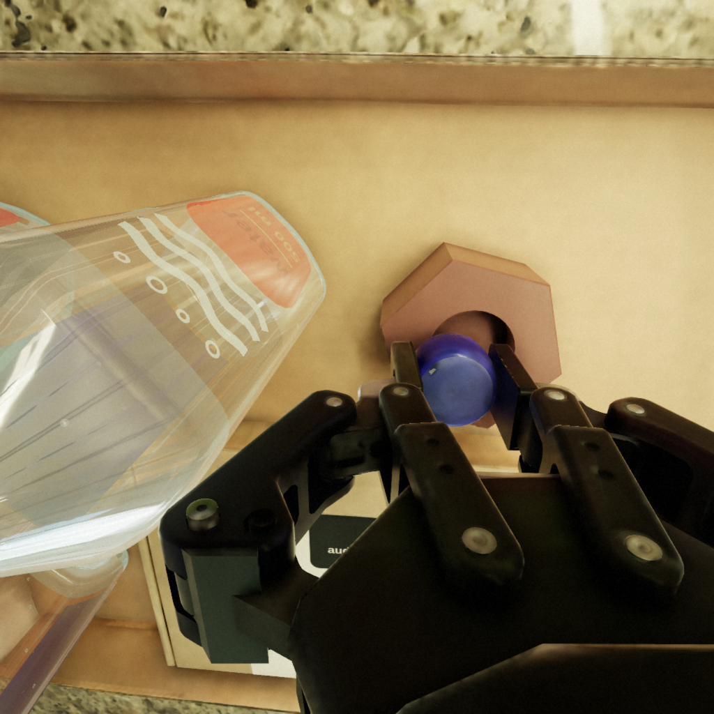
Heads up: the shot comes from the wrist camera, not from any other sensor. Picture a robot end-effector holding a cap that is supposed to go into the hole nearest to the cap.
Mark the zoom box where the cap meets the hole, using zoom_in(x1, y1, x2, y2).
zoom_in(360, 210, 610, 460)
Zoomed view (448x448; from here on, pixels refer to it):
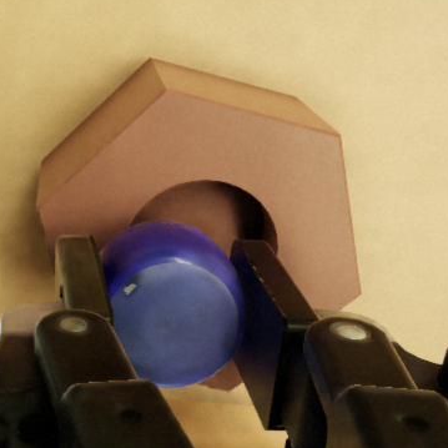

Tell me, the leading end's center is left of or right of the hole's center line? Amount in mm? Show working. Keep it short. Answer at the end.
Leading end at [158, 285], hole at [199, 252]
Gap along the axis ≈ 1.7 mm
Pushed straight in, it lands at [157, 282]
Its miss has a component of 48.5 px left
Scale that way ≈ 4.82 px/mm
Offset = 48.5 / 4.82 = 10.1 mm
=> Left, 10.1 mm

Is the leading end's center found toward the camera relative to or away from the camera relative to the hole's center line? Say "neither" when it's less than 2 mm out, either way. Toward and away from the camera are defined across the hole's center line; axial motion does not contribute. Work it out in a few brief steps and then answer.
Leading end at [158, 285], hole at [199, 252]
Gap along the axis ≈ 1.7 mm
Pushed straight in, it lands at [157, 282]
Its miss has a component of 17.1 px away from the camera
Scale that way ≈ 4.29 px/mm
Offset = 17.1 / 4.29 = 4.0 mm
=> Away

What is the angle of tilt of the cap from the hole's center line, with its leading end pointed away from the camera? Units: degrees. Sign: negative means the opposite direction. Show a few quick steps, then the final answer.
Leading end at [158, 285]
20 mm back along its center line: [170, 321]
If it were straight, that would be at [168, 329]
The difference has a component of 7.6 px toward the camera
At about 4.68 px/mm, that's 7.6 / 4.68 = 1.6 mm
Its back end leans asin(1.6 / 20) = 5° that way, so its leading end points away from the camera
=> 5

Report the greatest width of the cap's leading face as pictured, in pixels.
141 px

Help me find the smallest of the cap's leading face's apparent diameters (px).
129 px

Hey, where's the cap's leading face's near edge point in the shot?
[138, 221]

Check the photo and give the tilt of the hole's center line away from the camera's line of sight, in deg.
24°

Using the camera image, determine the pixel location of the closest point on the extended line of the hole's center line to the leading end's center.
[200, 255]
